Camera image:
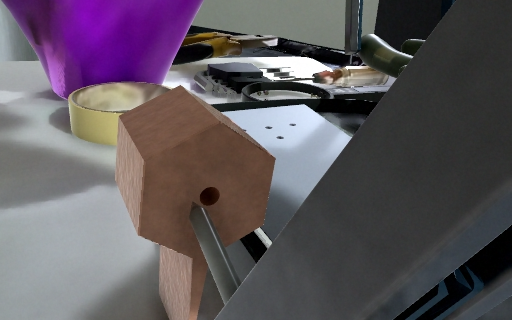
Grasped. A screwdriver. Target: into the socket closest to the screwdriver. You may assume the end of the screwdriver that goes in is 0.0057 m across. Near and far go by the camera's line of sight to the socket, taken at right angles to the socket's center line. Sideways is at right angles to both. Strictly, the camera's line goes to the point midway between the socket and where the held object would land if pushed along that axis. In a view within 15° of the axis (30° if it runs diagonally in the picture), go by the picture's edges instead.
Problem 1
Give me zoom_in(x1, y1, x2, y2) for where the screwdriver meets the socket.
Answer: zoom_in(140, 160, 250, 270)
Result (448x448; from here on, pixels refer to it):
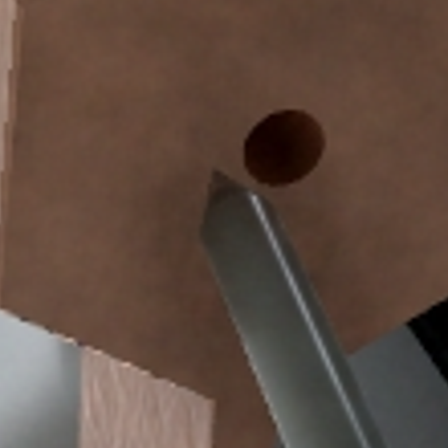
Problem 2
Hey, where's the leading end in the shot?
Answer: (212, 167)
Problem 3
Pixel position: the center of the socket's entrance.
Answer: (284, 148)
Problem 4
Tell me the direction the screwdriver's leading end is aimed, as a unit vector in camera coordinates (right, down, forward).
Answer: [-0.36, -0.53, 0.77]
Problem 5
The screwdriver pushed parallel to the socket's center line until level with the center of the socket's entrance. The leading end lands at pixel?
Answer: (195, 140)
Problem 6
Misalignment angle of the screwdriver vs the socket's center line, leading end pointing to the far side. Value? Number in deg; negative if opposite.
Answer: -6
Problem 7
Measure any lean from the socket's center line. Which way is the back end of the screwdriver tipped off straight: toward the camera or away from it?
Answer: The back end is tipped away from the camera.
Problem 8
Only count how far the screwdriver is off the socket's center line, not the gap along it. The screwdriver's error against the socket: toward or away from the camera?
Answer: Toward
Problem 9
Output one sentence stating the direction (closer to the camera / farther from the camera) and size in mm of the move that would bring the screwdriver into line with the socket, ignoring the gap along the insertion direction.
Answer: Move it 5.1 mm farther from the camera.
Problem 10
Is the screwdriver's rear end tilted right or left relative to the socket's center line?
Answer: Left
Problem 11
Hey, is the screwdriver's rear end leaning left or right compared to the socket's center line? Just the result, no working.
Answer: Left
